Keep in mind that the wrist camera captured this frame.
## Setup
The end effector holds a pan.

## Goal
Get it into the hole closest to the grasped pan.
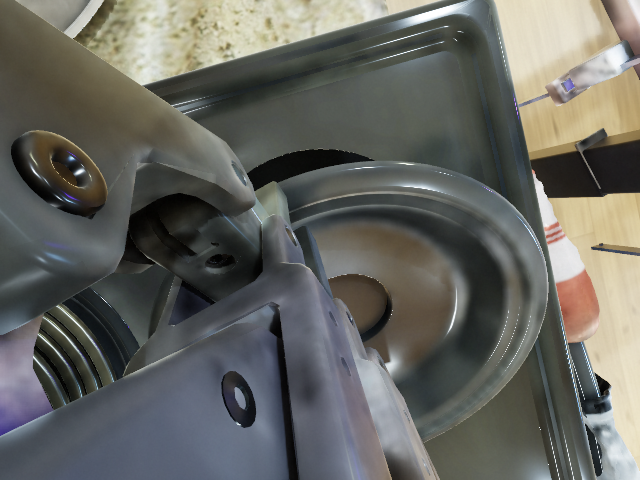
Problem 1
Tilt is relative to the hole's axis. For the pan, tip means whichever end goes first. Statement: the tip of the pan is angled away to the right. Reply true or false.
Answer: false
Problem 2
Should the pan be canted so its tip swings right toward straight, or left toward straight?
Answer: Right
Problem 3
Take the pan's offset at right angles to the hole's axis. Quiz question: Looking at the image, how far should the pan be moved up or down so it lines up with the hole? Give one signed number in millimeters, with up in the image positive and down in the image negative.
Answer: +8 mm
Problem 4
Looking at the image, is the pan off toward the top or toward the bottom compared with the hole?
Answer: It's off toward the bottom of the image.
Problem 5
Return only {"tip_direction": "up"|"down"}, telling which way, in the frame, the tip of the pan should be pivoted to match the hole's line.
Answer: {"tip_direction": "down"}
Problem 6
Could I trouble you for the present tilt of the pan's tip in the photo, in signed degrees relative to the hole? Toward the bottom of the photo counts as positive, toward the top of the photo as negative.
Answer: -26°
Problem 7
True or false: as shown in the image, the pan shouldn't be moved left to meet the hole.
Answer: False
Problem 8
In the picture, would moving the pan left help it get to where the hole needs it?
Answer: Yes
